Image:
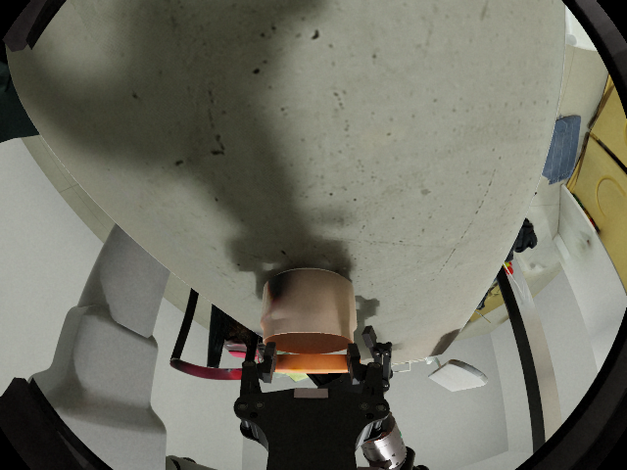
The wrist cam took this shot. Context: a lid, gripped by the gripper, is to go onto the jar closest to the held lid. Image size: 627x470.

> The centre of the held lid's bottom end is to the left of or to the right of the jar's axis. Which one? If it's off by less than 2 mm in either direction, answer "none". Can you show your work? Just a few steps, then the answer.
Leading end at [312, 358], jar at [308, 344]
Gap along the axis ≈ 10.2 mm
Pushed straight on, it lands at [312, 348]
Its miss has a component of 4.5 px to the right
Scale that way ≈ 1.07 px/mm
Offset = 4.5 / 1.07 = 4.2 mm
Answer: right
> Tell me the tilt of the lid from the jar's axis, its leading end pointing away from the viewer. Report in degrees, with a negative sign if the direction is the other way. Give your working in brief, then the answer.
If it were straight, the lid would be seen about 79° from end-on
It's seen about 86° from end-on
Its tail end leans 86 - 79 = 7° away from the viewer, so its leading end points toward the viewer
Answer: -7
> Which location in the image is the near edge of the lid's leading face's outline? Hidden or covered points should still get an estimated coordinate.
[313, 354]
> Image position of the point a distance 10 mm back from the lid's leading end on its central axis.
[312, 368]
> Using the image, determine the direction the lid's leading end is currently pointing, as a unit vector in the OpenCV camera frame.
[0.00, -0.84, 0.54]
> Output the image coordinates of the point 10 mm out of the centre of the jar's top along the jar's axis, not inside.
[308, 355]
